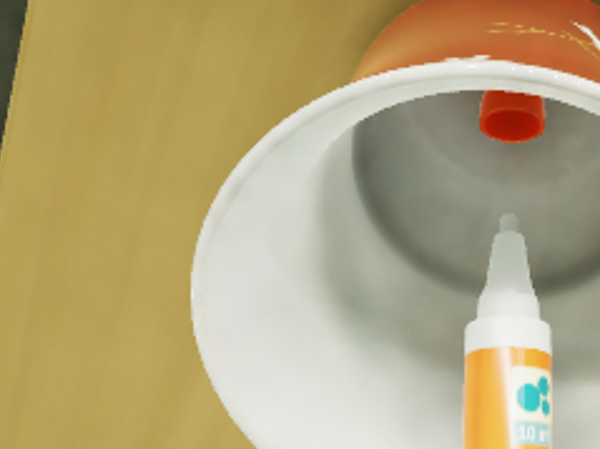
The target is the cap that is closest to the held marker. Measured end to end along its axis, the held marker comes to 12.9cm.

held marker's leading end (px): (509, 215)
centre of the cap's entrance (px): (512, 125)
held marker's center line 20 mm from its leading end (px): (508, 306)
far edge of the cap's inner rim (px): (512, 139)
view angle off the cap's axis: 58.5°
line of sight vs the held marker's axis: 64.1°
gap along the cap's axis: 23.5 mm
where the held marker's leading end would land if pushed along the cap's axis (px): (510, 119)
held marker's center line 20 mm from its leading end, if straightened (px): (507, 306)

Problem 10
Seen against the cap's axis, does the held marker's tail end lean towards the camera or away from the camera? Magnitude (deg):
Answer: 1.9° towards

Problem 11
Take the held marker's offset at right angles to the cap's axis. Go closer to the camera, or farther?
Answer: Farther.
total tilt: 1.9°
